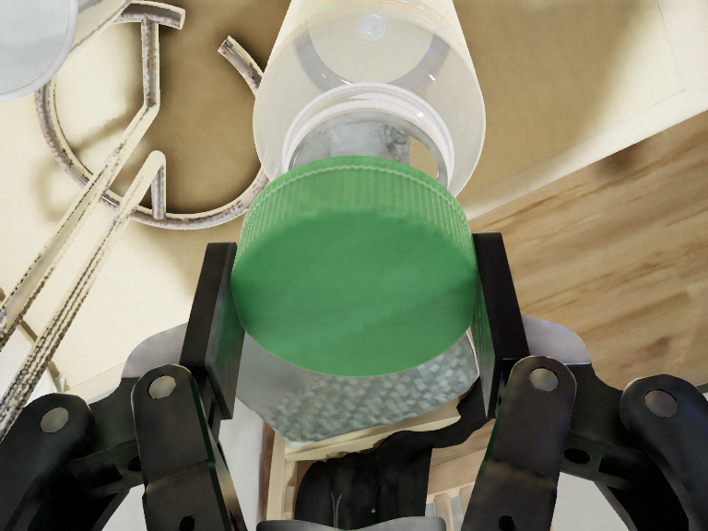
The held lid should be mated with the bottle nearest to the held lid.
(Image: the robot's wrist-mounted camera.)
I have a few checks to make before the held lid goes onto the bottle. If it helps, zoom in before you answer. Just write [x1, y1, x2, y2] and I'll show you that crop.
[170, 50, 520, 400]
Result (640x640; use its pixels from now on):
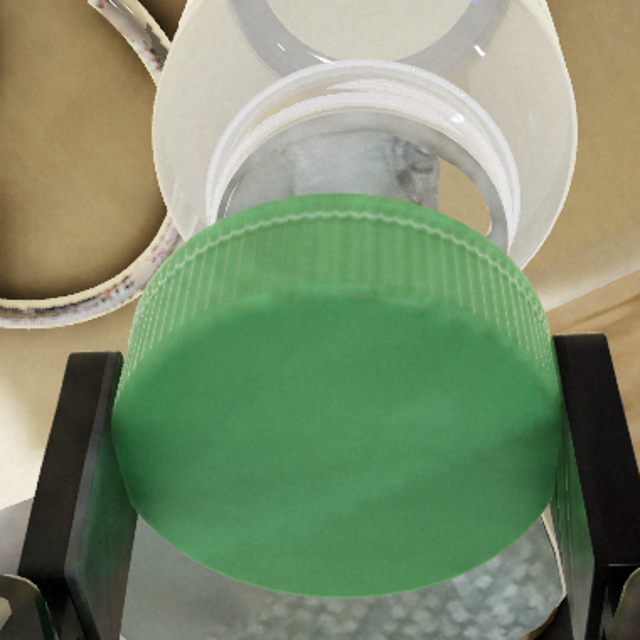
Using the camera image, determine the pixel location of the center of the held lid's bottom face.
(340, 367)
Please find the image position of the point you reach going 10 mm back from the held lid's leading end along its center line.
(339, 418)
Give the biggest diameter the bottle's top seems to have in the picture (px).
298
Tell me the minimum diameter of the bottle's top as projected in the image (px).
255
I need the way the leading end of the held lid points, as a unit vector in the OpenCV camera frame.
[0.02, -0.69, 0.72]
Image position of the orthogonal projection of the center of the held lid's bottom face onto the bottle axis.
(357, 372)
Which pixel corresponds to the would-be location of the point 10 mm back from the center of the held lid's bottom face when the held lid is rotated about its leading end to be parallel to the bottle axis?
(337, 413)
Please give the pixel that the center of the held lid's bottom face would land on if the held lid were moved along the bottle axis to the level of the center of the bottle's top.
(346, 244)
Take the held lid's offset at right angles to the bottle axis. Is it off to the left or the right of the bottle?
left
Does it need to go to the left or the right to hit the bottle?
right
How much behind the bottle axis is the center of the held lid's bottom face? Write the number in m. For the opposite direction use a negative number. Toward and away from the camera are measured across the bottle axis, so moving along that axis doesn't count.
-0.0007
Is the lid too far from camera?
No
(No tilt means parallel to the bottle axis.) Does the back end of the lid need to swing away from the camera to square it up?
No
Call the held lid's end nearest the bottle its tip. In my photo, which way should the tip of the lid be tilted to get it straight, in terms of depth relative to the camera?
Away from the camera
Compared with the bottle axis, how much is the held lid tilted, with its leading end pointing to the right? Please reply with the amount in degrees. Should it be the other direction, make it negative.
-1
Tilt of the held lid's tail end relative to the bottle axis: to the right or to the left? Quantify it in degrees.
1° right
